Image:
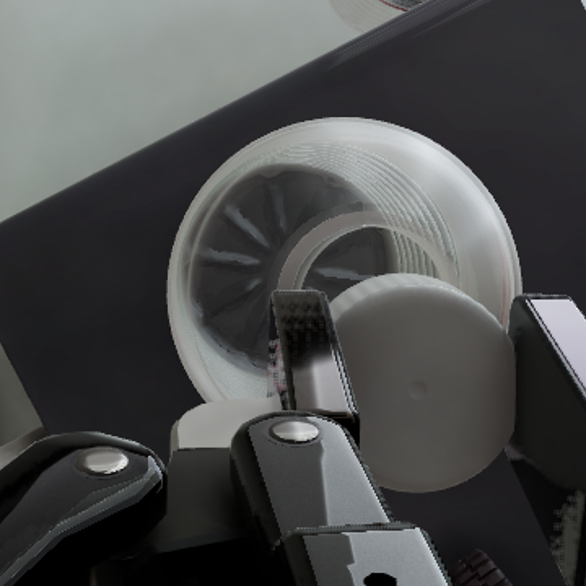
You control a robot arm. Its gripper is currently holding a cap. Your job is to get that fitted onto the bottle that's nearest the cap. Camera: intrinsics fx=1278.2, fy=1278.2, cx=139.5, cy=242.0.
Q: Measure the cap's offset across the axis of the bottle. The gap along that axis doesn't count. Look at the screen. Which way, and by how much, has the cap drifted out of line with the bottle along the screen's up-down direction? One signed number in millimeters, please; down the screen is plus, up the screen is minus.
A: +8.1 mm
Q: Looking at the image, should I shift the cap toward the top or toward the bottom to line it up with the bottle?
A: Shift it toward the top of the image.
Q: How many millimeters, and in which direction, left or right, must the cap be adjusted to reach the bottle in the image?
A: 1.0 mm, left
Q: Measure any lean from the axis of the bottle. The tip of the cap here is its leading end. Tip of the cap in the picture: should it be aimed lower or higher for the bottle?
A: lower
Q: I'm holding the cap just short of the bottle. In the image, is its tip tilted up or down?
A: Up
